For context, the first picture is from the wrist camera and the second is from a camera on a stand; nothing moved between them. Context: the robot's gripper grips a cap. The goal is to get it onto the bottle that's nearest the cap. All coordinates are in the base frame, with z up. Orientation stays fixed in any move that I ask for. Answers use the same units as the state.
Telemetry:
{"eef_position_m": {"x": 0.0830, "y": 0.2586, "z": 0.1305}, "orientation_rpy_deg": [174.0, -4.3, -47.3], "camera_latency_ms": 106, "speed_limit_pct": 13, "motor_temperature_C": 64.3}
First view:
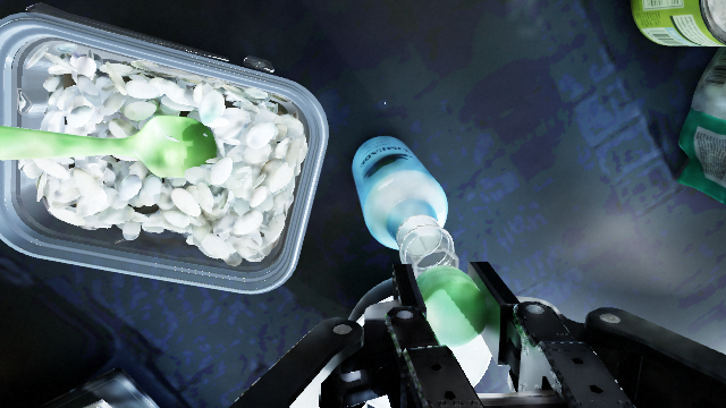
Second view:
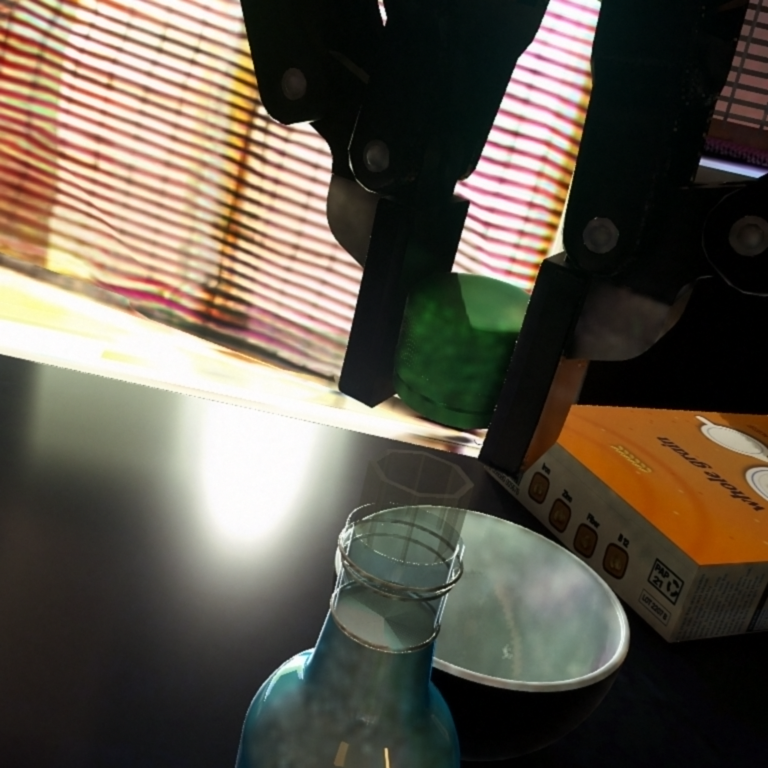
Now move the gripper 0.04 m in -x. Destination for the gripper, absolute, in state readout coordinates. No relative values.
{"x": 0.0430, "y": 0.2586, "z": 0.1305}
